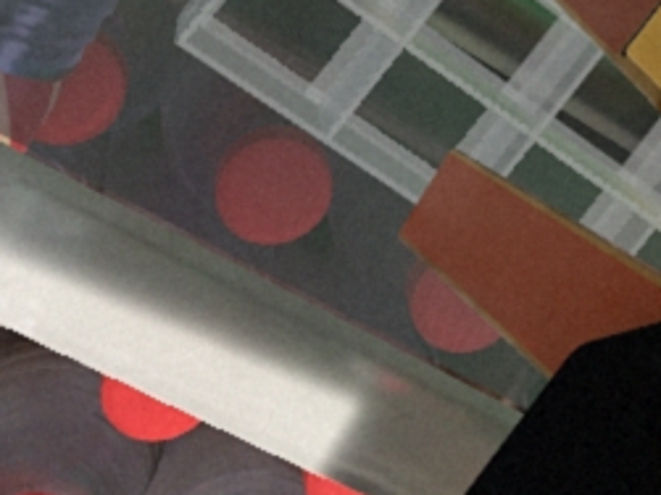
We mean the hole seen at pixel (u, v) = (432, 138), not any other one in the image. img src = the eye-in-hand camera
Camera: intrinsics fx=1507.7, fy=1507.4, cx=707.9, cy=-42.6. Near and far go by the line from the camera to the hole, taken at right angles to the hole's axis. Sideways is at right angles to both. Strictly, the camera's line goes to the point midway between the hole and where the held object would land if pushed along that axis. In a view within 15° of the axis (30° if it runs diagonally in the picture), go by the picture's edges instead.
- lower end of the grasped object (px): (488, 228)
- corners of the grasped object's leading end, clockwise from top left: (450, 145), (577, 221), (524, 309), (394, 235)
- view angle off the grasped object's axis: 21°
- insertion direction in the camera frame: [-0.30, -0.19, 0.94]
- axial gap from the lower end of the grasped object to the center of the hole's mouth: 11 mm
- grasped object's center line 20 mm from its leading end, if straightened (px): (521, 301)
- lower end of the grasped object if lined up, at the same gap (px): (446, 169)
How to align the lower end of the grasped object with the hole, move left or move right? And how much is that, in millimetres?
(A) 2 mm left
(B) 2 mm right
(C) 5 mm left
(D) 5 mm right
A
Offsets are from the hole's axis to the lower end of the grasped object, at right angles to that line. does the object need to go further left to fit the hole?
yes
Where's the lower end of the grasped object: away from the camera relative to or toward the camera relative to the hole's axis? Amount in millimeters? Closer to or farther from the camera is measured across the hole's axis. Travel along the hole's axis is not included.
8 mm away
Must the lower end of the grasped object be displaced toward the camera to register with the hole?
yes
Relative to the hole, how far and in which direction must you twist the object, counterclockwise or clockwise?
Twist it 3° clockwise.
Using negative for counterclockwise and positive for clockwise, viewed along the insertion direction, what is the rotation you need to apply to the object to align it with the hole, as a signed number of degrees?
+3°
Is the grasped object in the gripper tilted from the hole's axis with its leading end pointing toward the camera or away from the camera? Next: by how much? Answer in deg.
5° away
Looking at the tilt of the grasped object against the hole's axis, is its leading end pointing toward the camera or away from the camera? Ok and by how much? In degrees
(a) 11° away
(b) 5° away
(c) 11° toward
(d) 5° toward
b
